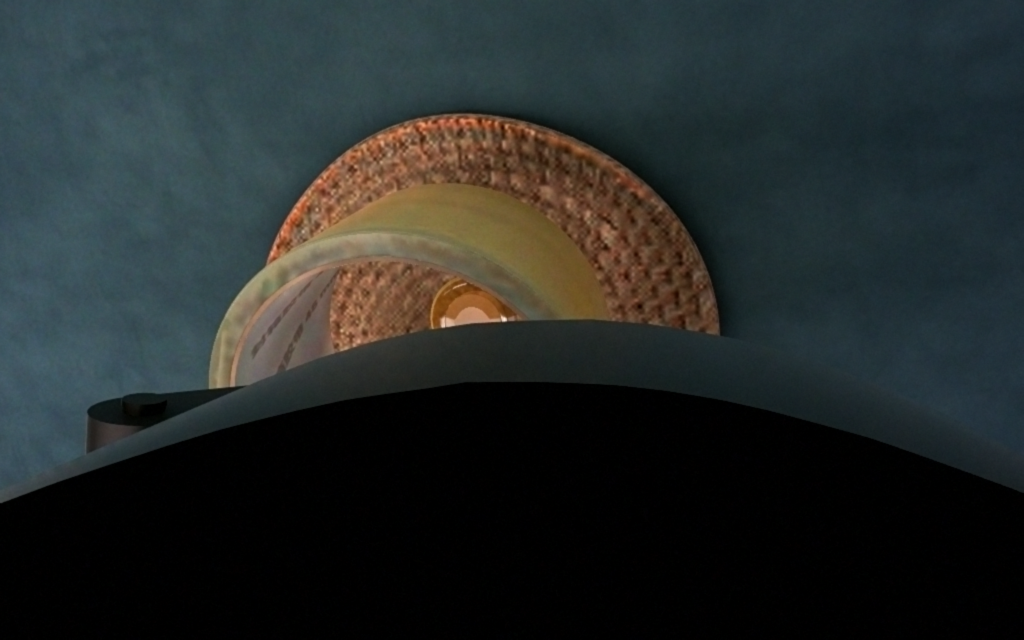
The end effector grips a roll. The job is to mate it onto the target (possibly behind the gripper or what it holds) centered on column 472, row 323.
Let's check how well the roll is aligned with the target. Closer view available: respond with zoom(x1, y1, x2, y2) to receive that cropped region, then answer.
zoom(200, 0, 730, 530)
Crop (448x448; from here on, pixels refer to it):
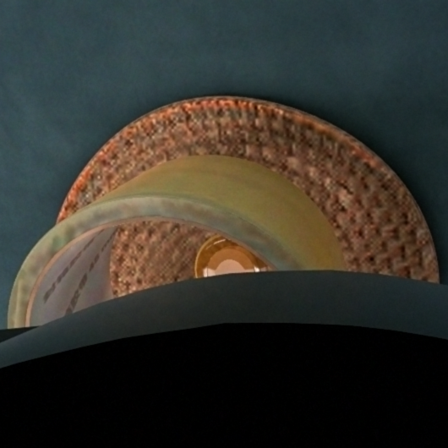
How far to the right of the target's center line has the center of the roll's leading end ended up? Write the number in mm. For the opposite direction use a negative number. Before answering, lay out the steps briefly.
Leading end at [216, 284], target at [230, 273]
Gap along the axis ≈ 17.1 mm
Pushed straight on, it lands at [229, 273]
Its miss has a component of 0.6 px to the left
Scale that way ≈ 2.58 px/mm
Offset = 0.6 / 2.58 = 0.2 mm
Final answer: -0.2
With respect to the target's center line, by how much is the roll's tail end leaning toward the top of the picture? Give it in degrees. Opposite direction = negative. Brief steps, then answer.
Leading end at [216, 284]
10 mm back along its center line: [209, 296]
If it were straight, that would be at [207, 292]
The difference has a component of 4.1 px toward the bottom of the picture
At about 2.93 px/mm, that's 4.1 / 2.93 = 1.4 mm
Its tail end leans asin(1.4 / 10) = 8° that way, so its leading end points toward the top of the picture
Final answer: -8
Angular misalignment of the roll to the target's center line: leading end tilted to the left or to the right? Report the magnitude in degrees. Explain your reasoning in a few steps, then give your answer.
Leading end at [216, 284]
10 mm back along its center line: [209, 296]
If it were straight, that would be at [207, 292]
The difference has a component of 1.7 px to the right
At about 2.92 px/mm, that's 1.7 / 2.92 = 0.6 mm
Its tail end leans asin(0.6 / 10) = 3° that way, so its leading end points to the left
Final answer: Left, 3°
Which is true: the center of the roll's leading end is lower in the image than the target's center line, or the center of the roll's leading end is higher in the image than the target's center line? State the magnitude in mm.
0.0 mm
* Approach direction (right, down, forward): [0.21, -0.23, 0.95]
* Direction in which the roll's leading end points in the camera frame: [0.15, -0.37, 0.92]
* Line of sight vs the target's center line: 21°
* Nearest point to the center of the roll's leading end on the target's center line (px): [217, 284]
